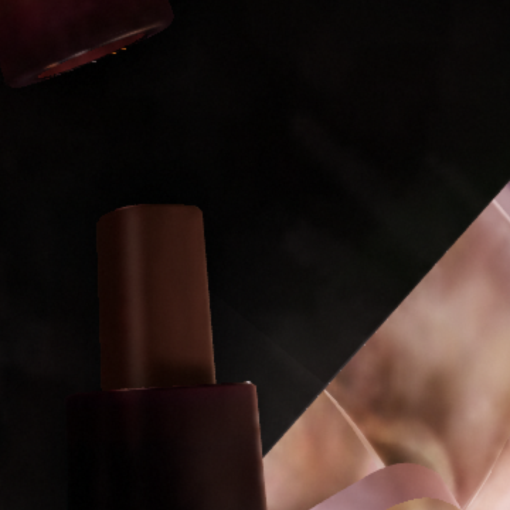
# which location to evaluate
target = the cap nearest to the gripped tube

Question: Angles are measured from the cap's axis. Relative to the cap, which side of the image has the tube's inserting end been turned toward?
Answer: Right

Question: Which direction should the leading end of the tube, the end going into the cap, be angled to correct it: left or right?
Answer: left

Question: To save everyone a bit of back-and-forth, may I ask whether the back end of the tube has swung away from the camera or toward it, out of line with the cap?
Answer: Toward

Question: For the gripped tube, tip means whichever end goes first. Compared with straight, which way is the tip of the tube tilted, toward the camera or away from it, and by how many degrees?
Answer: Away from the camera, 17°

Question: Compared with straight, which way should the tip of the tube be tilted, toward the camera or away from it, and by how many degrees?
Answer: Toward the camera, 17°

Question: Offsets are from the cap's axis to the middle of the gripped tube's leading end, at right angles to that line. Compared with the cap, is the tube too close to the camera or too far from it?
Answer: Too close

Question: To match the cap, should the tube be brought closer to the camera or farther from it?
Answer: Farther
